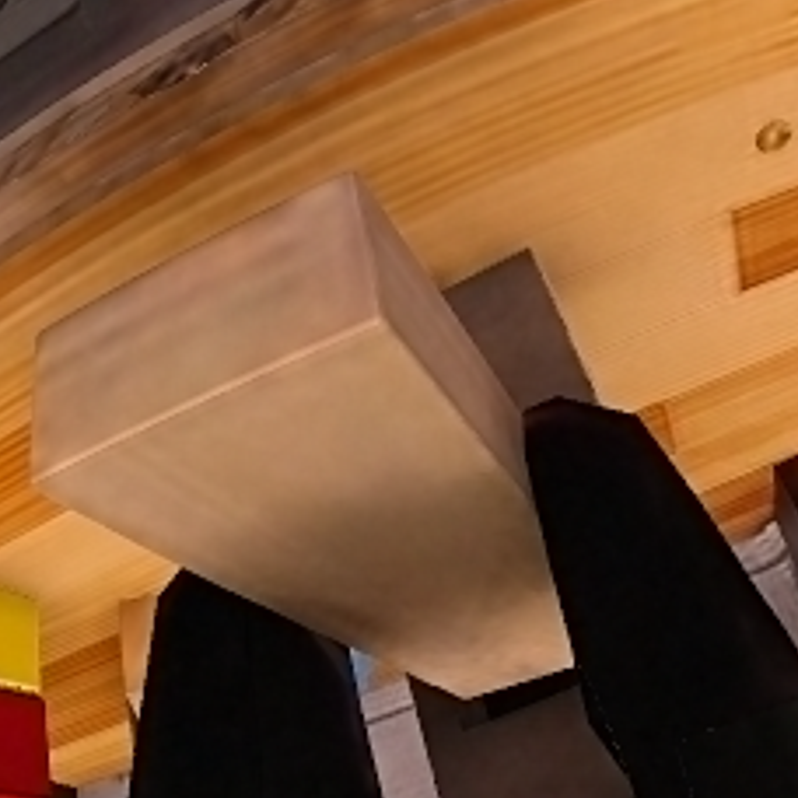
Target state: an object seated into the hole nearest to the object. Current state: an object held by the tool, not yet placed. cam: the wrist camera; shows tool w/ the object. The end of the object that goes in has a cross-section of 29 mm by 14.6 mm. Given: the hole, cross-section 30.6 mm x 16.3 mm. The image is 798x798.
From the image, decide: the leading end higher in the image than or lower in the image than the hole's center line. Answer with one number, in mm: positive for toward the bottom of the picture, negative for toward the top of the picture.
-2.4

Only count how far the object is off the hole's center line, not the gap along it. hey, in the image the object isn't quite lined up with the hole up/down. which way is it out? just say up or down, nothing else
up

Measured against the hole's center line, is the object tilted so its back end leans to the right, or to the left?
Right

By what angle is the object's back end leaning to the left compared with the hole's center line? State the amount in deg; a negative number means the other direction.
-4

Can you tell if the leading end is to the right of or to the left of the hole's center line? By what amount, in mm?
1.7 mm right

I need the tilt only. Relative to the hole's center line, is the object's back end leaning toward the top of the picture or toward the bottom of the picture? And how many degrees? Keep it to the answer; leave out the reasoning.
4° down

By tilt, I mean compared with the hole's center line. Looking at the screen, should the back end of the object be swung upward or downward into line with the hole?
upward

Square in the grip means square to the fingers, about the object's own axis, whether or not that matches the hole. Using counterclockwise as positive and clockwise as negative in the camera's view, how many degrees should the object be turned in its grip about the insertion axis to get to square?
+3°

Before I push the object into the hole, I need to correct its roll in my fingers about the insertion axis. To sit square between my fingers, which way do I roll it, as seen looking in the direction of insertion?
Counterclockwise

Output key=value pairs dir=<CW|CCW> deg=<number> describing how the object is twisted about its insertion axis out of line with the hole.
dir=CW deg=5

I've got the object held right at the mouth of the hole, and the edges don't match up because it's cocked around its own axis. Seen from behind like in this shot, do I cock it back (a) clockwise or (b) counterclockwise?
b
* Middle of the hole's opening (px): (534, 649)
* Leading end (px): (541, 630)
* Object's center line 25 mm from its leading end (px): (489, 591)
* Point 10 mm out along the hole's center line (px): (511, 633)
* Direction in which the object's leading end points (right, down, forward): [0.30, 0.34, 0.89]
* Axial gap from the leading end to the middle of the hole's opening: 1.7 mm
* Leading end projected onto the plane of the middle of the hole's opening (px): (544, 633)
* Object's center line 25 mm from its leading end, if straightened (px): (476, 580)
